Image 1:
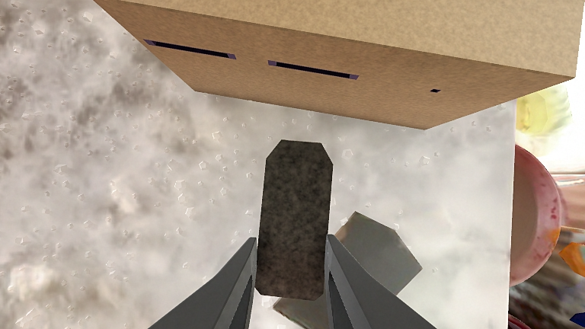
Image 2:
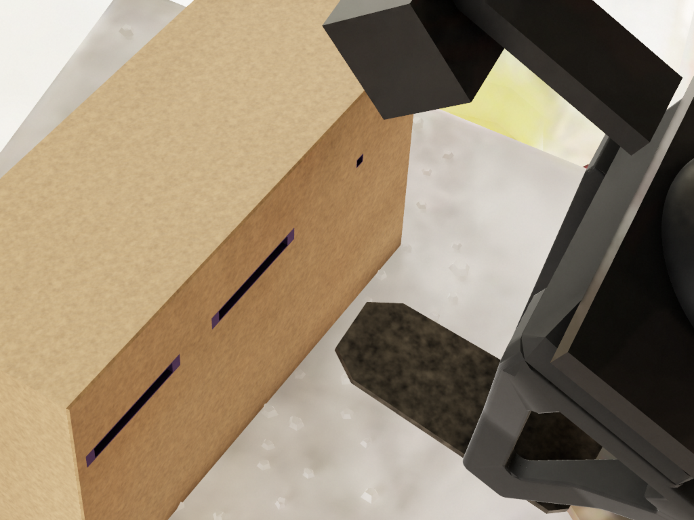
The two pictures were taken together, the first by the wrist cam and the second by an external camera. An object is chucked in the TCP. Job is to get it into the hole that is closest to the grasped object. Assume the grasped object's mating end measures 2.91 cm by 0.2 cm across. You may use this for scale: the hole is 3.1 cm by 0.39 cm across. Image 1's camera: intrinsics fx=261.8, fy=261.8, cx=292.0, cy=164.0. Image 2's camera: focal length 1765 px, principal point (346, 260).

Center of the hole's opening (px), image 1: (313, 70)
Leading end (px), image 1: (301, 141)
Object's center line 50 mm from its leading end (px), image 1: (291, 255)
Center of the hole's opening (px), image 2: (253, 277)
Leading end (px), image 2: (350, 325)
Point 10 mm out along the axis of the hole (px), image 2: (285, 294)
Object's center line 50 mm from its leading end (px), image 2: (519, 430)
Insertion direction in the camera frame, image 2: [-0.84, -0.44, 0.32]
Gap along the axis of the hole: 29.9 mm
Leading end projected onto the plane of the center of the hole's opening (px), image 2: (254, 273)
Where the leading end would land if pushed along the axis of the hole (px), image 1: (313, 68)
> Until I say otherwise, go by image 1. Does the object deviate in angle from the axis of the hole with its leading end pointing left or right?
Left
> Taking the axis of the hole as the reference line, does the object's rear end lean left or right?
Right
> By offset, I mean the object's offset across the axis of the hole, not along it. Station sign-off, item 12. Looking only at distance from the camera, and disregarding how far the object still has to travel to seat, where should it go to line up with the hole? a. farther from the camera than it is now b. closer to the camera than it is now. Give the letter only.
a
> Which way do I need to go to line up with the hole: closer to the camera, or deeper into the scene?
Deeper into the scene.
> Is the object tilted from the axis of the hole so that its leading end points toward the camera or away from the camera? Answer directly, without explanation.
Toward
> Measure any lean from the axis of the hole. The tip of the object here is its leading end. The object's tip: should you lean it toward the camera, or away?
away
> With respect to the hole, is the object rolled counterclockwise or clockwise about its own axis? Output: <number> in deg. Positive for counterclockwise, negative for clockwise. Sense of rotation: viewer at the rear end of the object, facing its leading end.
2
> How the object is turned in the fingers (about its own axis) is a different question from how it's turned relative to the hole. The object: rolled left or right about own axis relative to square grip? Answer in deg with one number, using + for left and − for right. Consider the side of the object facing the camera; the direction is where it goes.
3
